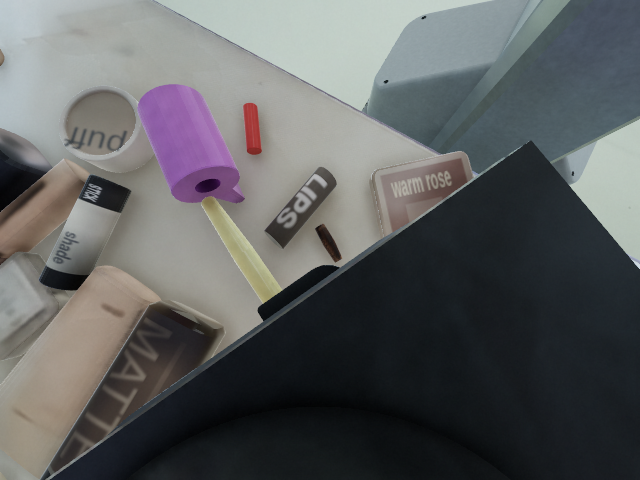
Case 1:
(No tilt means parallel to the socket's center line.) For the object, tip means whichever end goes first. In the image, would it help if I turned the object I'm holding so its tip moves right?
Yes
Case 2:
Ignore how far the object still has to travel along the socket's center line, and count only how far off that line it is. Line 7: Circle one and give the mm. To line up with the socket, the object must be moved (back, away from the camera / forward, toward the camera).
Forward, toward the camera, 2 mm
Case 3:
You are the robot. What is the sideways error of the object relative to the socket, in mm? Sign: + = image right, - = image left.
-3 mm
